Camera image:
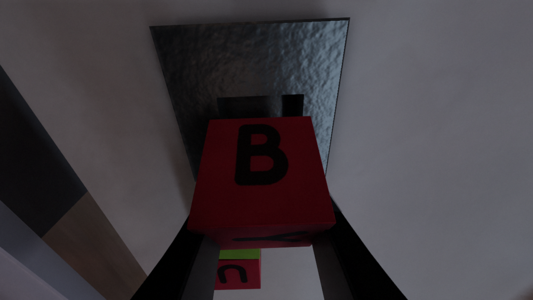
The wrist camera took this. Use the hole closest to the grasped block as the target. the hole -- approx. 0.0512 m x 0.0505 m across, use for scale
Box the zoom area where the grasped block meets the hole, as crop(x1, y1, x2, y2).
crop(150, 50, 370, 270)
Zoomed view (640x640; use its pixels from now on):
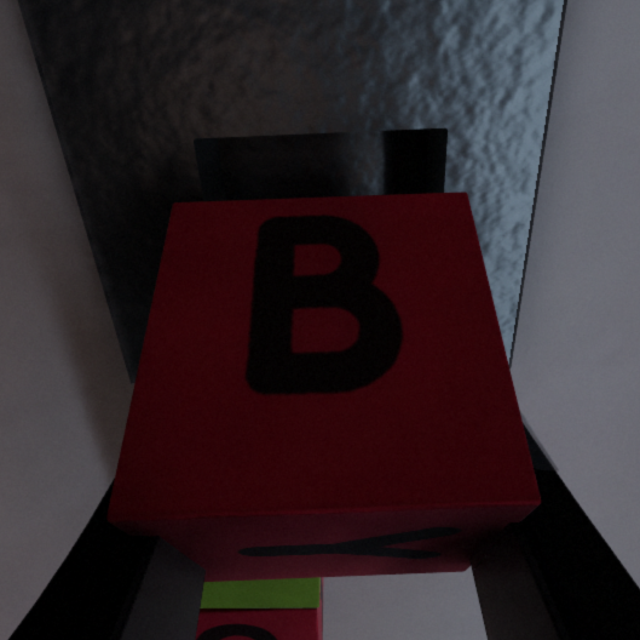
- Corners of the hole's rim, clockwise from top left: (192, 138), (448, 127), (435, 336), (228, 344)
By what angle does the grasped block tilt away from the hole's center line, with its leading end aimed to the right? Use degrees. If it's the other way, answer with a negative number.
-1
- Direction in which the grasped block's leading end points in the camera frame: [-0.03, -0.81, 0.58]
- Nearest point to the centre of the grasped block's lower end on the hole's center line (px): (326, 271)
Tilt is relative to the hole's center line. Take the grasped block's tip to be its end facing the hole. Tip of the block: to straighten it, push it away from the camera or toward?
Away
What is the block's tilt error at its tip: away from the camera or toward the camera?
The tip is off by 24° toward the camera.
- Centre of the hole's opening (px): (326, 247)
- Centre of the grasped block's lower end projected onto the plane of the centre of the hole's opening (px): (325, 258)
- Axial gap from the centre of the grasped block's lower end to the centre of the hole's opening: 11.5 mm
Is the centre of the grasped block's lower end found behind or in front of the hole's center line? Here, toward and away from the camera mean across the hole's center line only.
Behind
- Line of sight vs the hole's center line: 25°
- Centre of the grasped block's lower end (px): (325, 282)
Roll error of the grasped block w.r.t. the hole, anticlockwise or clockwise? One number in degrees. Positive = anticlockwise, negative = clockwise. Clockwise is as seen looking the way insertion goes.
0
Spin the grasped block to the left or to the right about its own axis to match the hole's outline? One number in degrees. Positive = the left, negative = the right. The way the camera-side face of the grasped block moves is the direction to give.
0
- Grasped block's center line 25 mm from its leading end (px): (328, 394)
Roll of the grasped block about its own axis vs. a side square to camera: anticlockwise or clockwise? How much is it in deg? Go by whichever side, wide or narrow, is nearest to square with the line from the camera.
1° anticlockwise
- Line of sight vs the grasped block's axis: 53°
